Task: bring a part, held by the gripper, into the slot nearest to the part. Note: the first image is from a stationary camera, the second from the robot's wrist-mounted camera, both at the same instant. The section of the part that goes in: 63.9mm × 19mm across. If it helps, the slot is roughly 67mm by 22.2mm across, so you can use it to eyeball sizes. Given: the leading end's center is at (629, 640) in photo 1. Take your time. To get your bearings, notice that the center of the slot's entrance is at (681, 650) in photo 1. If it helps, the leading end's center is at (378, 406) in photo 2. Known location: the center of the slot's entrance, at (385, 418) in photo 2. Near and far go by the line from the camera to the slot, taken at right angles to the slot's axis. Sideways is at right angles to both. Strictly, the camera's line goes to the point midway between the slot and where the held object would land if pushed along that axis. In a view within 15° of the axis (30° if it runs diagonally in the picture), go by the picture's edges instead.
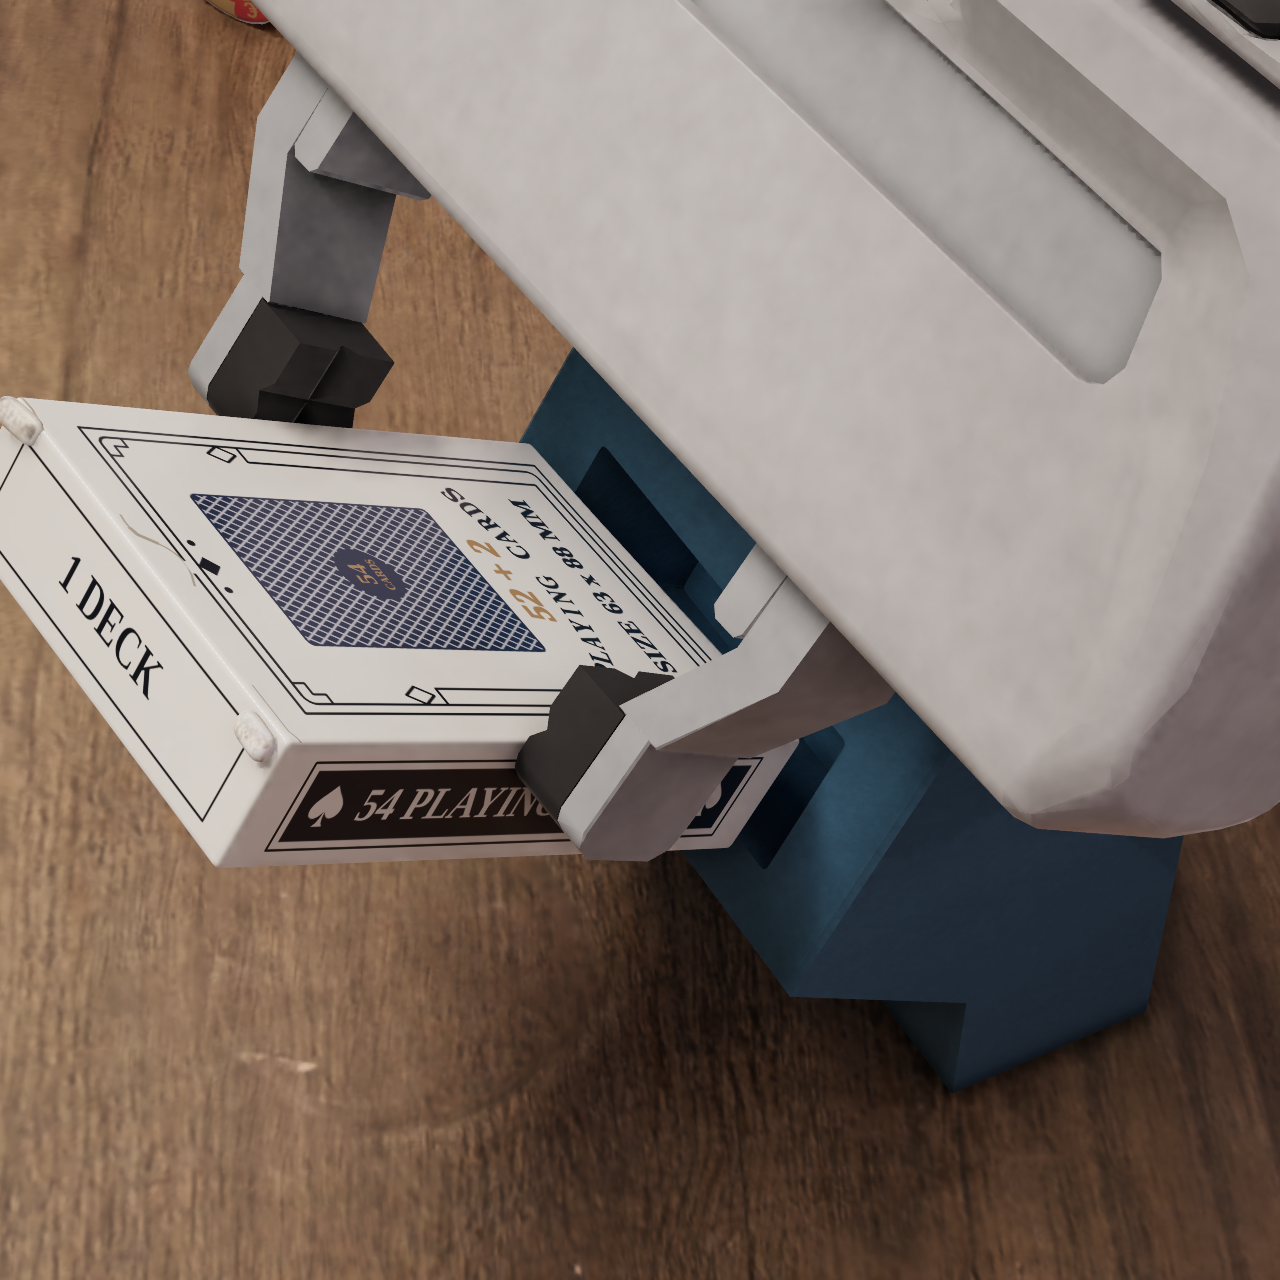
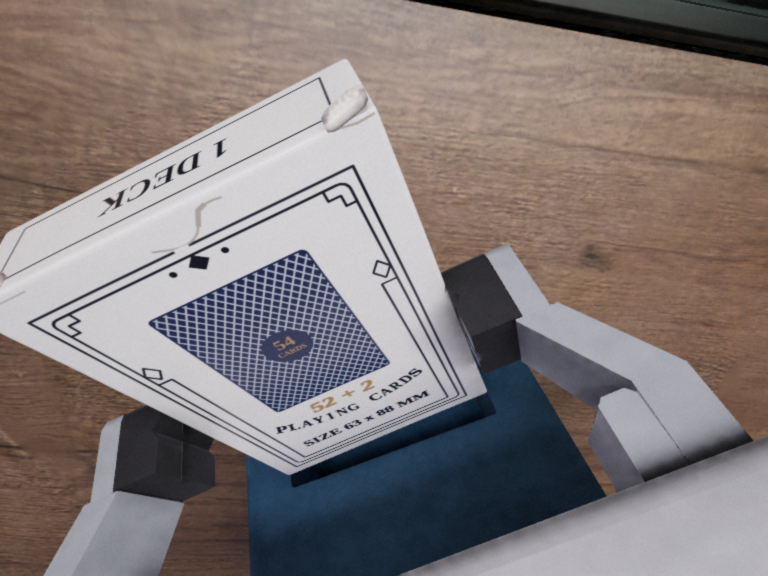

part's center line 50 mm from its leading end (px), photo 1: (360, 632)
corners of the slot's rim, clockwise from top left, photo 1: (603, 443), (847, 743), (764, 871), (531, 566)
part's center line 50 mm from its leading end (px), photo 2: (296, 320)
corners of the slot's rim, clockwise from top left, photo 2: (284, 422), (468, 355), (497, 413), (291, 488)
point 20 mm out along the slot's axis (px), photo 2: (370, 389)
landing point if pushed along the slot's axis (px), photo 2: (385, 420)
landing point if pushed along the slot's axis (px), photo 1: (684, 647)
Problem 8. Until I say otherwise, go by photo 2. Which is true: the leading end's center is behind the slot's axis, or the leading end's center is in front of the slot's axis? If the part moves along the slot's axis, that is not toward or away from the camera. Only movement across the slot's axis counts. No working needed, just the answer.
in front
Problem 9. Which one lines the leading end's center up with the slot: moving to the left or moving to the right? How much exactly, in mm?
right, 0.4 mm
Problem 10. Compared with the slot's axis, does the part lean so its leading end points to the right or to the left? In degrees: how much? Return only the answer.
right, 8°
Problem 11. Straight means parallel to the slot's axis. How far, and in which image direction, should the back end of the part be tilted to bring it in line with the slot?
8° to the right
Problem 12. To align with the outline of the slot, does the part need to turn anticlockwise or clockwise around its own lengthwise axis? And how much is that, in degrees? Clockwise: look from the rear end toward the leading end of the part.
anticlockwise, 1°
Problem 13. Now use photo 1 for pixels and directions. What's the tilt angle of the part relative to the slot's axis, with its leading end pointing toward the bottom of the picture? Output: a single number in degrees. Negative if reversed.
-4
